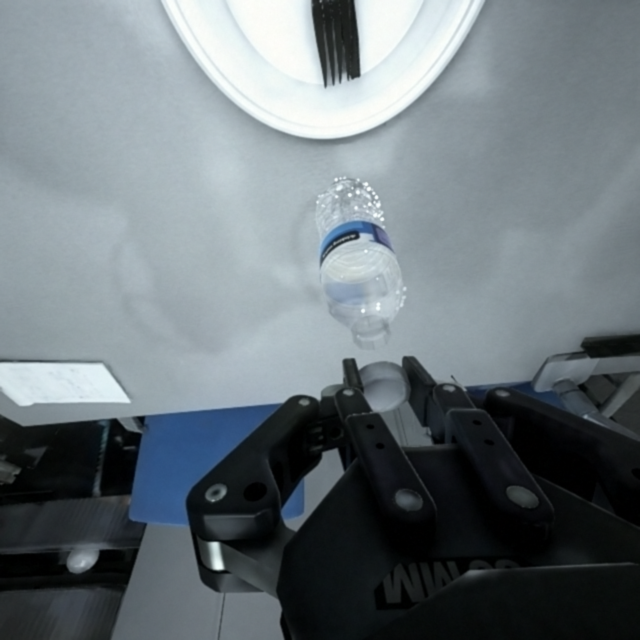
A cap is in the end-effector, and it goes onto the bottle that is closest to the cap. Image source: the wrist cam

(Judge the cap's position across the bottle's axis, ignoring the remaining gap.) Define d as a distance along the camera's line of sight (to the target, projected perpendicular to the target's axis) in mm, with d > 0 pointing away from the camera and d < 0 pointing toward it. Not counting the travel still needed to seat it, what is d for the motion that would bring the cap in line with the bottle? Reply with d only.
2.6
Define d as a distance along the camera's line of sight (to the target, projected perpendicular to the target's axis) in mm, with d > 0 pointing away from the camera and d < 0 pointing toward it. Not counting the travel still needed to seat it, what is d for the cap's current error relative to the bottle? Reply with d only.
-2.6
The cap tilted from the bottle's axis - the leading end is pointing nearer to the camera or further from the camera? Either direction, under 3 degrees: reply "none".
Further
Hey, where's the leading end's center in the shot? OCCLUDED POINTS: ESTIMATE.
(379, 378)
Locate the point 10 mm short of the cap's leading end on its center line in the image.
(382, 393)
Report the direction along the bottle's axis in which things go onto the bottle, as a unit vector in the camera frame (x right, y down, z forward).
[-0.03, -0.71, 0.70]
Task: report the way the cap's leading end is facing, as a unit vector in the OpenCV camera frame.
[-0.02, -0.63, 0.78]
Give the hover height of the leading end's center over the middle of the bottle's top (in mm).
31.3 mm
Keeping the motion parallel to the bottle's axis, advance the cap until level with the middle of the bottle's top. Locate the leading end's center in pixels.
(371, 336)
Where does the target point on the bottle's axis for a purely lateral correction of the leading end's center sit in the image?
(380, 380)
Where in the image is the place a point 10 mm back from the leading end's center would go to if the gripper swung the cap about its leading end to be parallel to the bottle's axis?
(382, 394)
